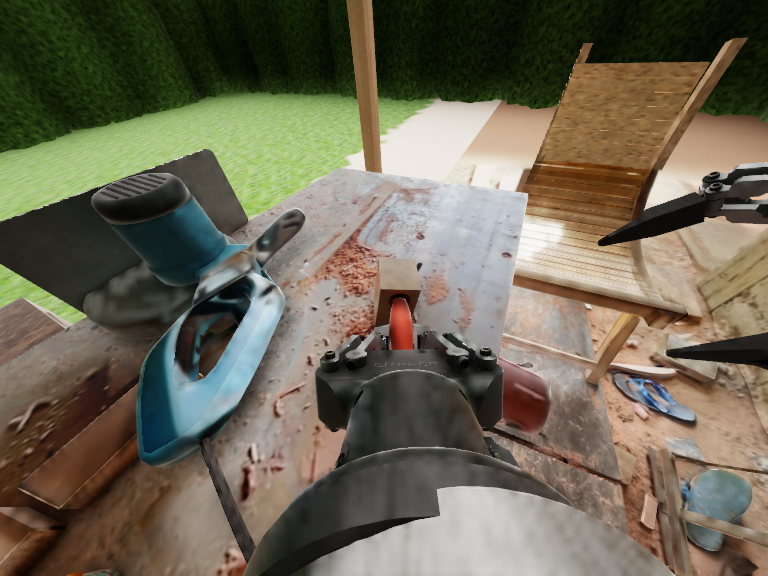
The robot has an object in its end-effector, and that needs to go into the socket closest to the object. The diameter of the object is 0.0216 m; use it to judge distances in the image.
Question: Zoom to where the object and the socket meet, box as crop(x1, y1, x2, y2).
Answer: crop(360, 260, 460, 360)
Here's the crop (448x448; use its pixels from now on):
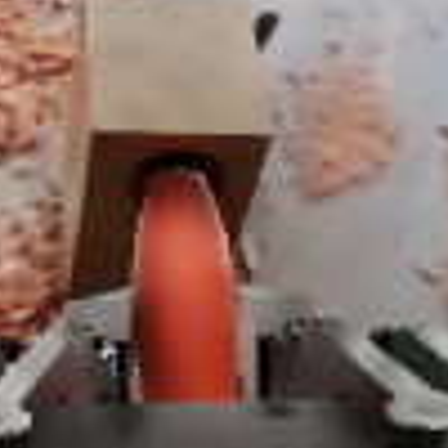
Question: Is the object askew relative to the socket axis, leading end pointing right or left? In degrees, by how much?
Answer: Right, 4°
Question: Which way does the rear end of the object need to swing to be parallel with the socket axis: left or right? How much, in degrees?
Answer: Right, 4°
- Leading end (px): (177, 185)
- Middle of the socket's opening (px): (176, 182)
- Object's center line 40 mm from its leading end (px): (185, 344)
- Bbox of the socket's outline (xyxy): [124, 149, 228, 213]
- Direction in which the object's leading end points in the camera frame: [-0.01, -0.81, 0.58]
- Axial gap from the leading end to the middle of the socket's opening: 1.2 mm
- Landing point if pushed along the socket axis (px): (177, 181)
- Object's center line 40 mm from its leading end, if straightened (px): (196, 336)
